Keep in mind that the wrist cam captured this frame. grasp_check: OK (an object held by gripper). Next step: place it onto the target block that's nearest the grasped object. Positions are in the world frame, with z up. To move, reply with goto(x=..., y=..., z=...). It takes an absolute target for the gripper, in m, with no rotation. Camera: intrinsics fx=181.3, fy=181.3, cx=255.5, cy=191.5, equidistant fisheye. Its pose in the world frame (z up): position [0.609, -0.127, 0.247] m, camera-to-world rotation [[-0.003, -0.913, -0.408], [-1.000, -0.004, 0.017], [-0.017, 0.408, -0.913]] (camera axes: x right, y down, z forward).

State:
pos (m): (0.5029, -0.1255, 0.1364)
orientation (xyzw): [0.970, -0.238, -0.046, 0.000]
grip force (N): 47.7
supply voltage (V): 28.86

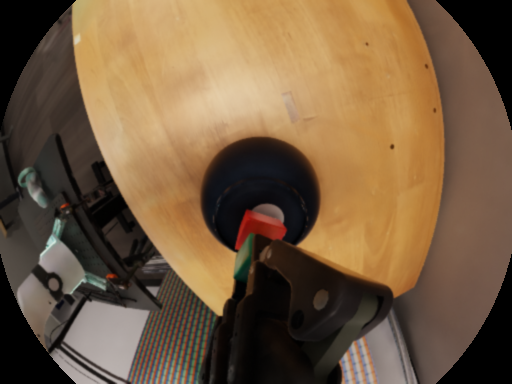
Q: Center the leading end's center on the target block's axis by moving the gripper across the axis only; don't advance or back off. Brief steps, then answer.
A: Now at (0.5029, -0.1255, 0.1364)
Move by (-0.0024, -0.0029, 0.0000)
x: 0.5029 - 0.0024 = 0.5005
y: -0.1255 - 0.0029 = -0.1284
z: 0.1364 + 0.0000 = 0.1364
Answer: goto(x=0.5005, y=-0.1284, z=0.1364)
